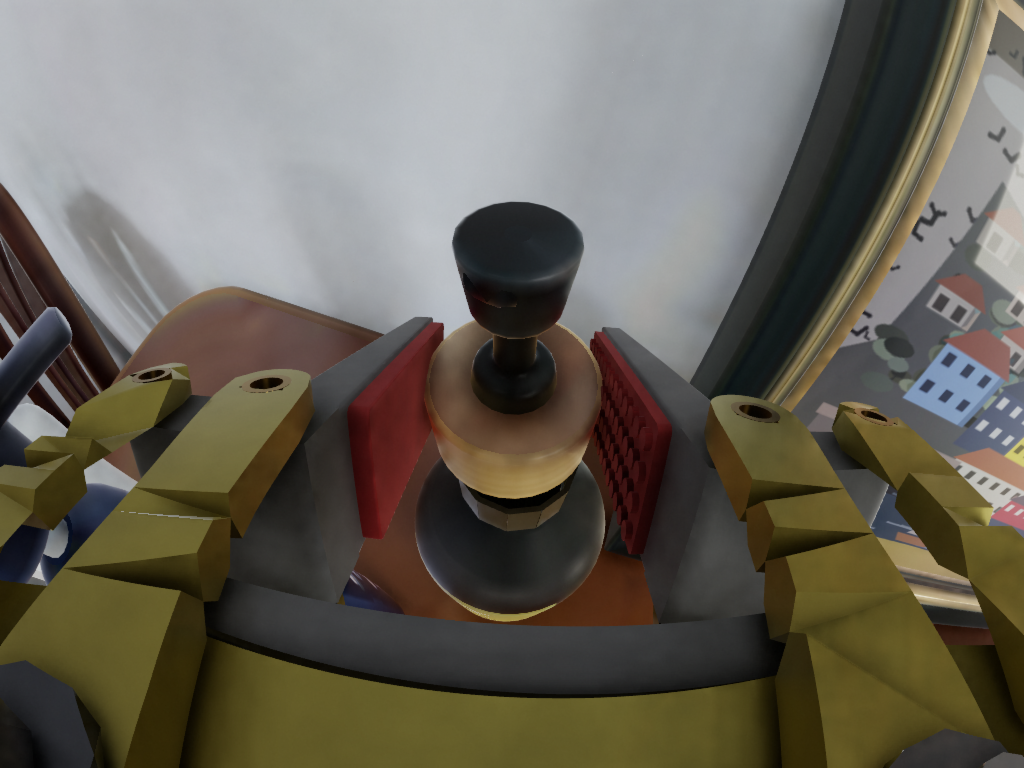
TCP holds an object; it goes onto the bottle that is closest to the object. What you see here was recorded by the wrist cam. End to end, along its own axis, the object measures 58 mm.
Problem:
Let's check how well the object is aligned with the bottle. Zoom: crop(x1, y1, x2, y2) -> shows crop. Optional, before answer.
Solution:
crop(260, 130, 680, 550)
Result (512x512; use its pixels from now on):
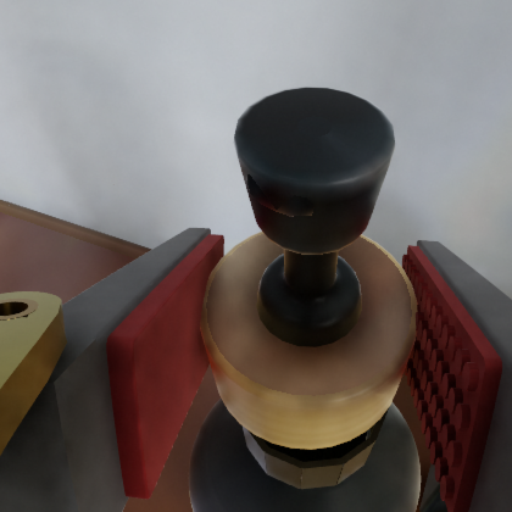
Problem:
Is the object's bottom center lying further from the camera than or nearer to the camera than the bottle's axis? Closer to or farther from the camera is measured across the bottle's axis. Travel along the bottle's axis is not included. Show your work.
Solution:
Bottom at [307, 363], bottle at [313, 395]
Gap along the axis ≈ 6.4 mm
Pushed straight on, it lands at [306, 376]
Its miss has a component of 17.8 px further from the camera
Scale that way ≈ 4.35 px/mm
Offset = 17.8 / 4.35 = 4.1 mm
Answer: Further
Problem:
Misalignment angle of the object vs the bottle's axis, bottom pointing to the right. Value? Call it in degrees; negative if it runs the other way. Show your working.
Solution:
Bottom at [307, 363]
50 mm back along its center line: [313, 175]
If it were straight, that would be at [320, 184]
The difference has a component of 7.8 px to the left
At about 8.0 px/mm, that's 7.8 / 8.0 = 1.0 mm
Its tail end leans asin(1.0 / 50) = 1° that way, so its bottom points to the right
Answer: 1
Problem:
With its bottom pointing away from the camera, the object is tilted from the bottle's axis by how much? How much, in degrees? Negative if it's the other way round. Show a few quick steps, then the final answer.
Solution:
If it were straight, the object would be seen about 26° from end-on
It's seen about 28° from end-on
Its tail end leans 28 - 26 = 2° further from the camera, so its bottom points nearer to the camera
Answer: -2
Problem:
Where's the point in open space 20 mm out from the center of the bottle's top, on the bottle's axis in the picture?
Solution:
[318, 351]
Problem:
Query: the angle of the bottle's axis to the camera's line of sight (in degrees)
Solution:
23°
